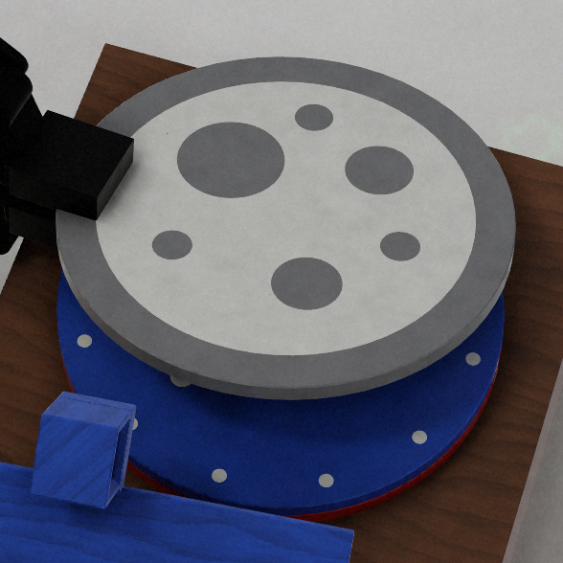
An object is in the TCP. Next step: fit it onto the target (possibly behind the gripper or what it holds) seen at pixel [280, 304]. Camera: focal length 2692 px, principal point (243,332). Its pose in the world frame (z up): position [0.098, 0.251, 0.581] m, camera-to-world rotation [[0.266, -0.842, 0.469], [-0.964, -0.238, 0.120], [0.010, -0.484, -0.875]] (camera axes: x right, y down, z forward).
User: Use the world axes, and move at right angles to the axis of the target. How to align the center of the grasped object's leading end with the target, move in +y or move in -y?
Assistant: -y
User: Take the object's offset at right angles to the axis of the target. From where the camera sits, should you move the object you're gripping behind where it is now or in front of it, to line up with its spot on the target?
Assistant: In front
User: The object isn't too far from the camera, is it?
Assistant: Yes, it is.
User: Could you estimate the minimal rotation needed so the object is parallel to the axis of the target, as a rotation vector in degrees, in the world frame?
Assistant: [3, -12, 0]
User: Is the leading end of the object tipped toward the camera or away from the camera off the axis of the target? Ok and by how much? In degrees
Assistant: toward, 13°
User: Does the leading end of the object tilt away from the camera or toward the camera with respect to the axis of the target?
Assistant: toward
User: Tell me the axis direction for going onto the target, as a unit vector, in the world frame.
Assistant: [0.00, 0.00, -1.00]
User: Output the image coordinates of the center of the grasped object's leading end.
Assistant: (285,226)
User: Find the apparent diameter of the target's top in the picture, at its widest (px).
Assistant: 449 px
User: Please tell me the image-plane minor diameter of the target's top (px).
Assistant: 388 px
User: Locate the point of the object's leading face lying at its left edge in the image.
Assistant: (57,216)
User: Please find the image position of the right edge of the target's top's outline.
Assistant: (505,314)
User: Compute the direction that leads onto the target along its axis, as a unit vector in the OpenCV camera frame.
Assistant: [-0.01, 0.48, 0.88]
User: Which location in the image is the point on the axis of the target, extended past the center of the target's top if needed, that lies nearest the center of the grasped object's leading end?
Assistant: (282,260)
